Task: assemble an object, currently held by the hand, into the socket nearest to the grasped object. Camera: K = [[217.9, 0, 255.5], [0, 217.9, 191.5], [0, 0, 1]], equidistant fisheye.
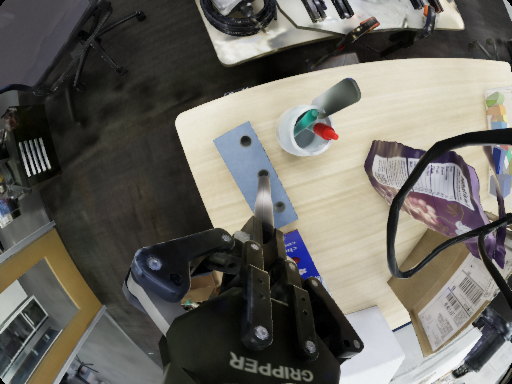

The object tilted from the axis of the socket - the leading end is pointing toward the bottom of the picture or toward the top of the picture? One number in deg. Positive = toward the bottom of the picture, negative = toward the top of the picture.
-7
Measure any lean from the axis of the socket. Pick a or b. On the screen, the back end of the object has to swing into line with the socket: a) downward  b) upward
b
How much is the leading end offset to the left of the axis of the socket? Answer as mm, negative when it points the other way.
0
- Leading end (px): (263, 181)
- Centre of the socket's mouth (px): (263, 175)
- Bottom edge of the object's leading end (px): (263, 186)
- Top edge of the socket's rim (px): (263, 169)
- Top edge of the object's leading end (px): (264, 175)
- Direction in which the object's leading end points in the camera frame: [0.04, -0.40, 0.92]
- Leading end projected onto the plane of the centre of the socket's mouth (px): (263, 175)
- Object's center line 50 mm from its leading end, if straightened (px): (265, 193)
